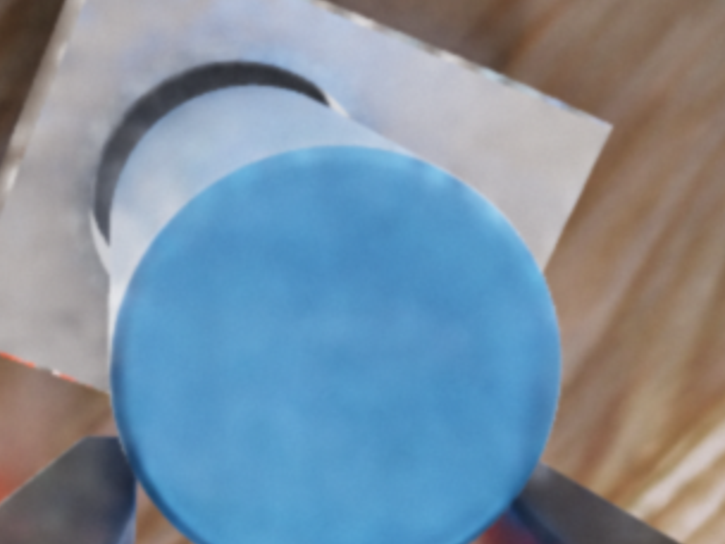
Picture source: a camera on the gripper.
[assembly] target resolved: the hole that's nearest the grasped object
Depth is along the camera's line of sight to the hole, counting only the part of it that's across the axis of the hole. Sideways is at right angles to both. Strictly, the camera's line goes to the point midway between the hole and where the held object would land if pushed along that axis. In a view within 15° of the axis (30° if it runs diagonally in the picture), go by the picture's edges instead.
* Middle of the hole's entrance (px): (233, 204)
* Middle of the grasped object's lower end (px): (250, 225)
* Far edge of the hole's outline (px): (298, 324)
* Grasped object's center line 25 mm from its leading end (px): (278, 270)
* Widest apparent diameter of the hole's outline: 288 px
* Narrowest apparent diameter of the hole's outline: 277 px
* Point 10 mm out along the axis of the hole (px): (245, 227)
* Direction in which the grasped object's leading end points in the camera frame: [-0.04, -0.16, 0.99]
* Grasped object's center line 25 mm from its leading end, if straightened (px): (287, 293)
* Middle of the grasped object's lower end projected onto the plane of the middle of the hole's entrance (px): (248, 221)
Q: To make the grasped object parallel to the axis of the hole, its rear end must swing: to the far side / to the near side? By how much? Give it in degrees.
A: 5 degrees to the far side
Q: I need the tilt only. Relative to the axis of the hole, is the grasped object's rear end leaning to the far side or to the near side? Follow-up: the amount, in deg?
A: 5 degrees to the near side
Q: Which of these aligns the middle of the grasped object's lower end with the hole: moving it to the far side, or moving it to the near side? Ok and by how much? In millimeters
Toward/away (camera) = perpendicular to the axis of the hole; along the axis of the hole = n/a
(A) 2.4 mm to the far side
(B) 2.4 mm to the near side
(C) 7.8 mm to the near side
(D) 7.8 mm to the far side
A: B
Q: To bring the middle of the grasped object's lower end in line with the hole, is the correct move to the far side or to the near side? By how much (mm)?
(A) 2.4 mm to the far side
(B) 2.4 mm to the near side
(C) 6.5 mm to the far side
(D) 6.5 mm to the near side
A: B
